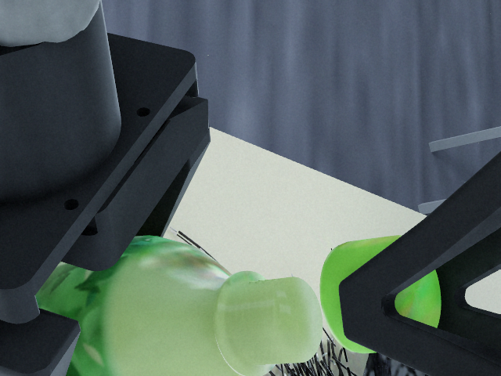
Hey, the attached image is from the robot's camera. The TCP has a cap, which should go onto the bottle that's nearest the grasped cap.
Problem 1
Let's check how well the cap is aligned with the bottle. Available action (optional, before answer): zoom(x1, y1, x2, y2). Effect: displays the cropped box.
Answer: zoom(260, 166, 470, 376)
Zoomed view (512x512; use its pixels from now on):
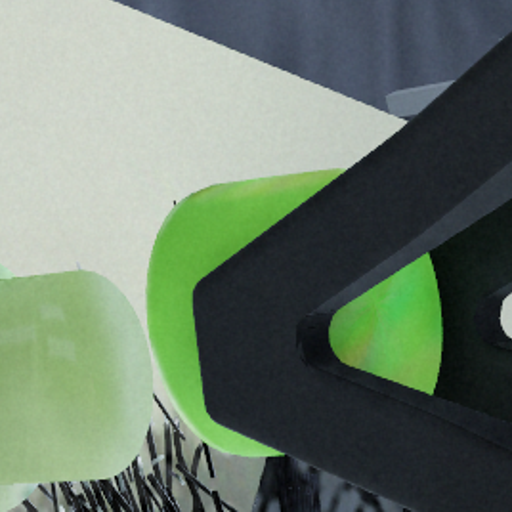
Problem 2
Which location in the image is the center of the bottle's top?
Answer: (92, 373)
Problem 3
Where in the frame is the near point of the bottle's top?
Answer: (26, 382)
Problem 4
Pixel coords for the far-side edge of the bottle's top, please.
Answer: (154, 366)
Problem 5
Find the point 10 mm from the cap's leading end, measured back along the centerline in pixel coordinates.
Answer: (303, 310)
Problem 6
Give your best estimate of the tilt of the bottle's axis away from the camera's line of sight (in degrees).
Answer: 52.6 deg
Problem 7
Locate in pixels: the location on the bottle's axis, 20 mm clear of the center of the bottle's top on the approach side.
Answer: (235, 358)
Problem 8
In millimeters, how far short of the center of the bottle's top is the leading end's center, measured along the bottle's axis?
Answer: 20 mm
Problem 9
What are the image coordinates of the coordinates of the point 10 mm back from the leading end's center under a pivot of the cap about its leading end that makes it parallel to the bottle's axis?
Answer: (304, 311)
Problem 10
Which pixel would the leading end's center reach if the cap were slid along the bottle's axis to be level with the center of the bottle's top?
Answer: (87, 337)
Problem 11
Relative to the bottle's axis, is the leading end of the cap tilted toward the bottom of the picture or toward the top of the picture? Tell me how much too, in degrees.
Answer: down, 1.0 deg
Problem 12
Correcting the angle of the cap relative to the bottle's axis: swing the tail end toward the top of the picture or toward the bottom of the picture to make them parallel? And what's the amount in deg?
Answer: down, 1.0 deg
